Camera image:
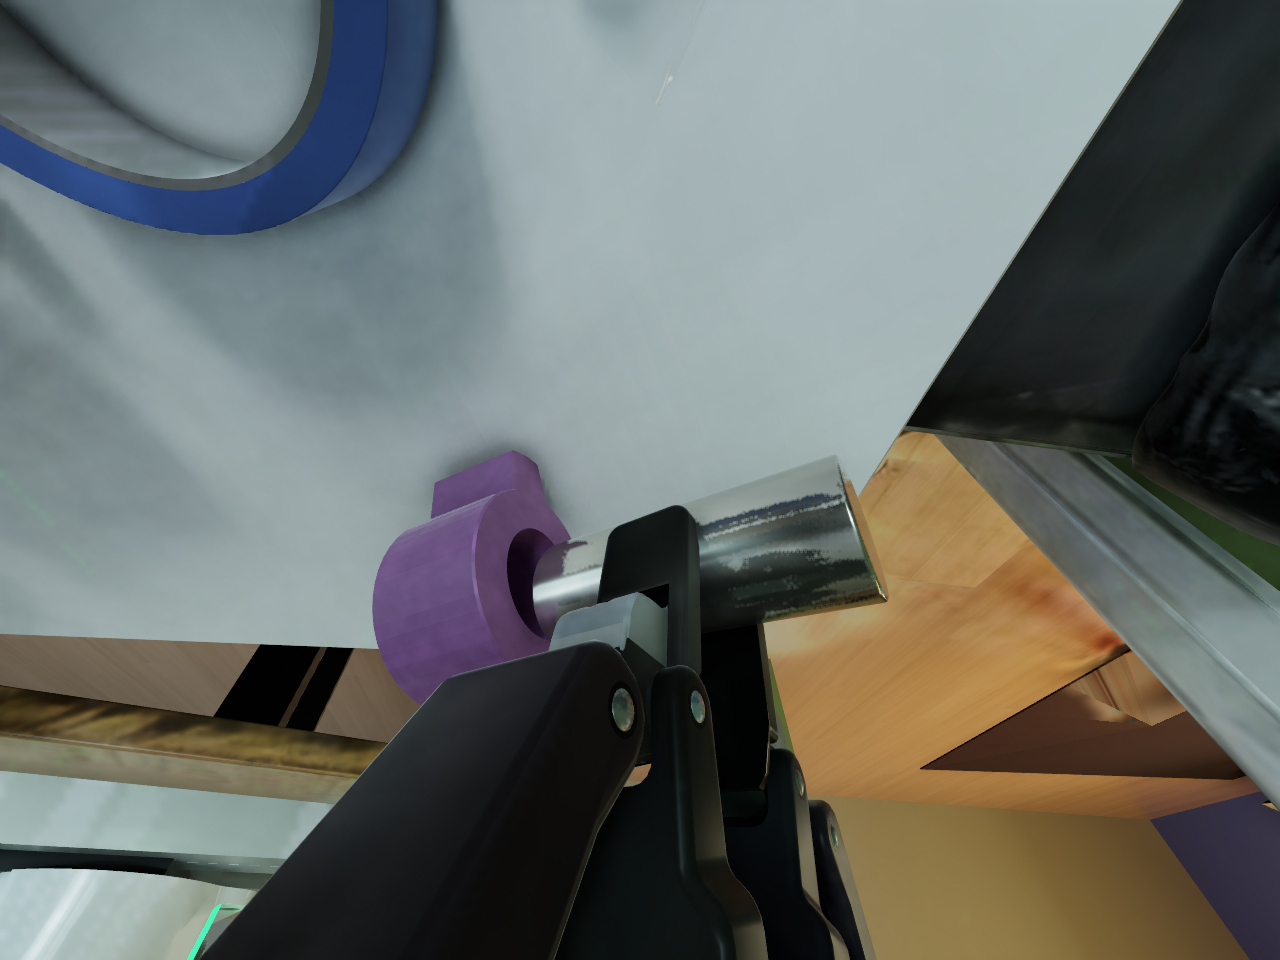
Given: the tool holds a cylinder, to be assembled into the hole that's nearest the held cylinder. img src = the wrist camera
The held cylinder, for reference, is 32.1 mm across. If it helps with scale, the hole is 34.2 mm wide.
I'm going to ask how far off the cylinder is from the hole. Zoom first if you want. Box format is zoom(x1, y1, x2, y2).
zoom(260, 390, 830, 960)
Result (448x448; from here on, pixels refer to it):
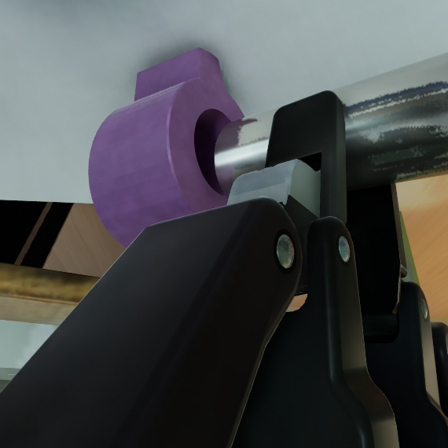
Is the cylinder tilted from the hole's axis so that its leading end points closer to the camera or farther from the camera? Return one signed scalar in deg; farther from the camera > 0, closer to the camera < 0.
12
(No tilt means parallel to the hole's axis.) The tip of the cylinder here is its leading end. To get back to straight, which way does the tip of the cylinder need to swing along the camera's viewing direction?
Toward the camera
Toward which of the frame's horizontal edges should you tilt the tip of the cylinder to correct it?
Toward the bottom edge
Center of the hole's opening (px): x=222, y=150
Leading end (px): x=244, y=162
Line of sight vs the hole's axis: 59°
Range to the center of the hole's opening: 14.2 cm
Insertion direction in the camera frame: [-0.91, 0.33, 0.26]
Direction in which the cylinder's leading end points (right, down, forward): [-0.83, 0.31, 0.46]
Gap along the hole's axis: 8.4 mm
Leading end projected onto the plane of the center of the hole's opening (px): x=225, y=168
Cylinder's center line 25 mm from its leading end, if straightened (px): x=304, y=144
